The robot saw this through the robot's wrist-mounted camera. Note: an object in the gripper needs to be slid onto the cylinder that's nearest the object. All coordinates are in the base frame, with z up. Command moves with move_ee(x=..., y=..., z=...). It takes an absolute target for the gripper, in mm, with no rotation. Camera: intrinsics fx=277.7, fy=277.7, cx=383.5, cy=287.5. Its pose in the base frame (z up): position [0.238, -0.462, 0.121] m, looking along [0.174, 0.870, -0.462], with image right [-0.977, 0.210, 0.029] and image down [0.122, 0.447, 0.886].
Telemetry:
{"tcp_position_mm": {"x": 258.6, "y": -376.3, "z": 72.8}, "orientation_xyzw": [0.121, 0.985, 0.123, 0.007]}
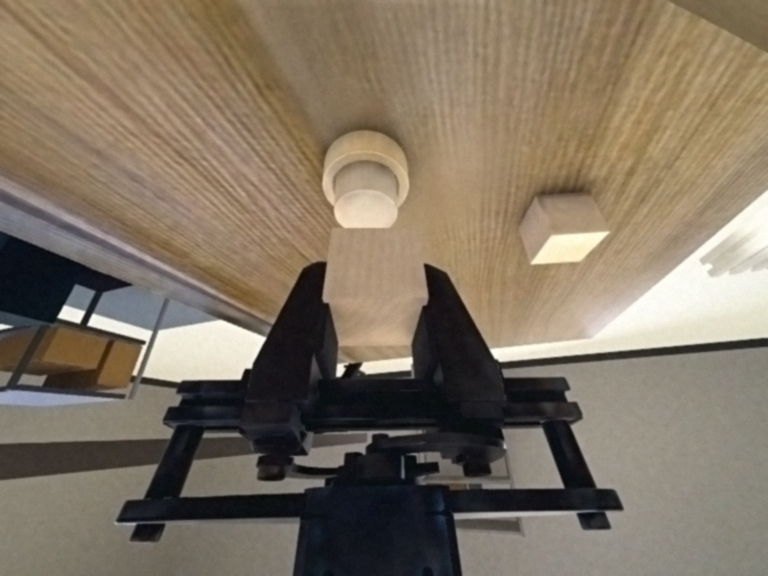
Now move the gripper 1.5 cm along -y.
move_ee(x=258.6, y=-391.3, z=72.8)

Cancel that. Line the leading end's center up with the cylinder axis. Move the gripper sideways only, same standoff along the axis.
move_ee(x=264.7, y=-367.7, z=72.8)

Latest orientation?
[0.121, 0.985, 0.123, 0.007]
